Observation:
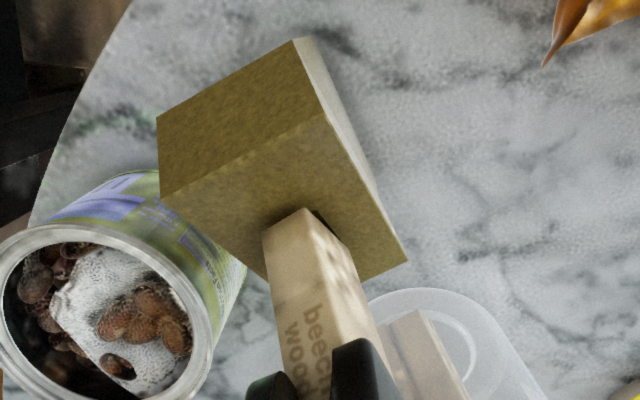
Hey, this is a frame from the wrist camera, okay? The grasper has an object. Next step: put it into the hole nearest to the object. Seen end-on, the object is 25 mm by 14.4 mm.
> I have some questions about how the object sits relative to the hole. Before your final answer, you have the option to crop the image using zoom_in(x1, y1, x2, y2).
zoom_in(160, 100, 450, 390)
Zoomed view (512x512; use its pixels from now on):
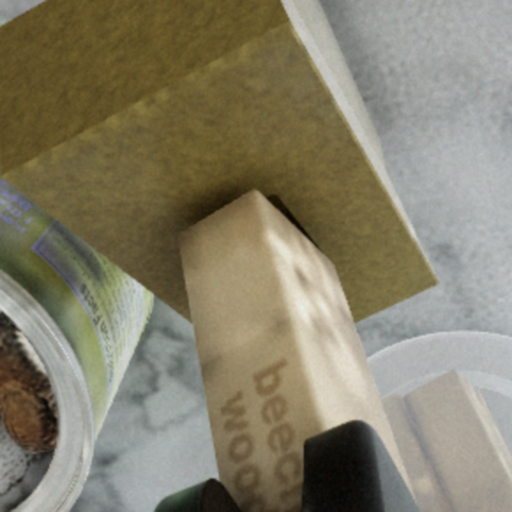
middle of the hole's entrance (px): (262, 256)
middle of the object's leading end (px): (259, 248)
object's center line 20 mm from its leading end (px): (287, 357)
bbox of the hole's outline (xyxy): [177, 192, 336, 310]
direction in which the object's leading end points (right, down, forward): [-0.22, -0.69, 0.69]
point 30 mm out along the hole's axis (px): (315, 425)
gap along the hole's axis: 3 mm
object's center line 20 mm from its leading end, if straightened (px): (294, 361)
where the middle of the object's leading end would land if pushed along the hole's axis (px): (254, 233)
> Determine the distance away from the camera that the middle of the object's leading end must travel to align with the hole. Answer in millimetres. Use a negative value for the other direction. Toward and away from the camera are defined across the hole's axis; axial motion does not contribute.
7
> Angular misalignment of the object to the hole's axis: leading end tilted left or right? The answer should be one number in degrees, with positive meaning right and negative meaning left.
2
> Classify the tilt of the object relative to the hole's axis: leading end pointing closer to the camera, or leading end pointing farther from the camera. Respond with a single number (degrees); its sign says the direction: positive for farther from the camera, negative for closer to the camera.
5
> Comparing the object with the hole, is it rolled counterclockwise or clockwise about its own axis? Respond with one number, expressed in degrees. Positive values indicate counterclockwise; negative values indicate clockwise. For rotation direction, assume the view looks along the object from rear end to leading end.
6
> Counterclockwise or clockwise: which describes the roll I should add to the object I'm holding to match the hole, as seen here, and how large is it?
Clockwise, 6°.
